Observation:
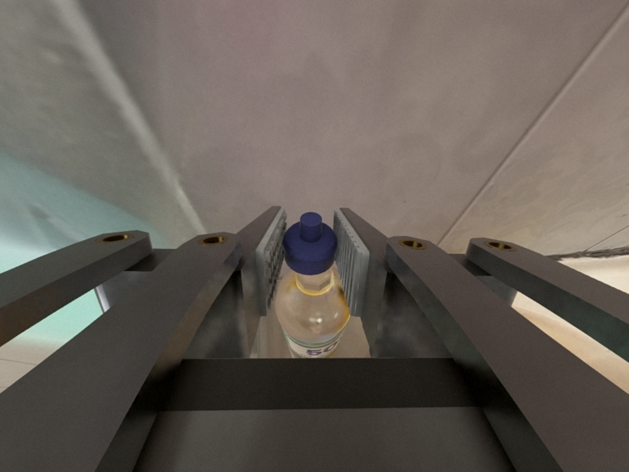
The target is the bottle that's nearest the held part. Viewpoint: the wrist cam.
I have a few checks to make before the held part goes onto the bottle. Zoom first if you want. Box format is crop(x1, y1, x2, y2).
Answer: crop(250, 210, 370, 330)
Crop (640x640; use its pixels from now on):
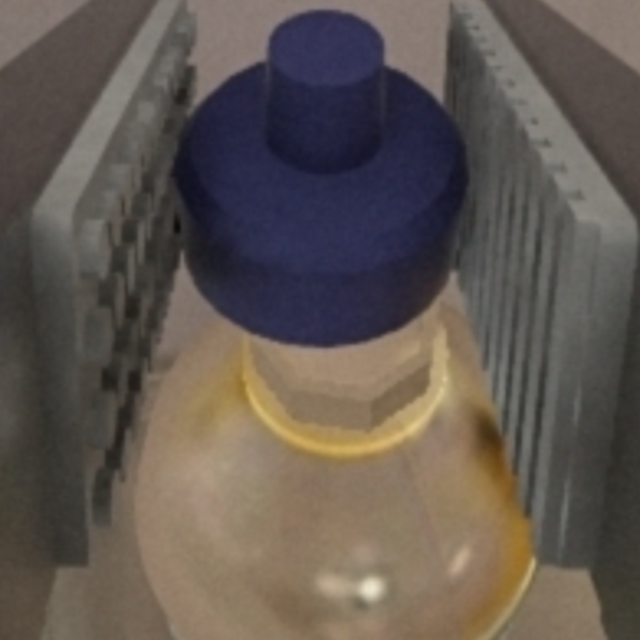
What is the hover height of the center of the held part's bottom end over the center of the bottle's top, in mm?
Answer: 14.9 mm
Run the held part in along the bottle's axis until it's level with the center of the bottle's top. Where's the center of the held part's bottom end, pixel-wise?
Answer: (320, 317)
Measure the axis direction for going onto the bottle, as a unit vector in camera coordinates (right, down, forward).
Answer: [-0.01, 0.65, 0.76]
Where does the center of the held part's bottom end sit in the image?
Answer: (320, 231)
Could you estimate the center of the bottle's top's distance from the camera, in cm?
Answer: 11.1 cm
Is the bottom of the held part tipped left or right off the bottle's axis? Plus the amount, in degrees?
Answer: Left, 1 degree
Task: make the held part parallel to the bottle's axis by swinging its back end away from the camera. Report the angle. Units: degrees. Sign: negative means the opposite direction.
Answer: -4
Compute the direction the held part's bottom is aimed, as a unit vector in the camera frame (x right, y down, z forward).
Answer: [-0.04, 0.70, 0.71]
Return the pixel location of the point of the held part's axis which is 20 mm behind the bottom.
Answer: (325, 66)
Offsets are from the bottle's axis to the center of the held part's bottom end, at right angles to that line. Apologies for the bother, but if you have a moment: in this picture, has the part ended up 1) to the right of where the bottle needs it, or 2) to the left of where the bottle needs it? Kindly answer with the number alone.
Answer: 2
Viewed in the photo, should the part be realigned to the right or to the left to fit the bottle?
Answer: Right
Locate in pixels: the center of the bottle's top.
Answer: (346, 313)
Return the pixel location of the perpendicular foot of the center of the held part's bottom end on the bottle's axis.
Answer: (348, 227)
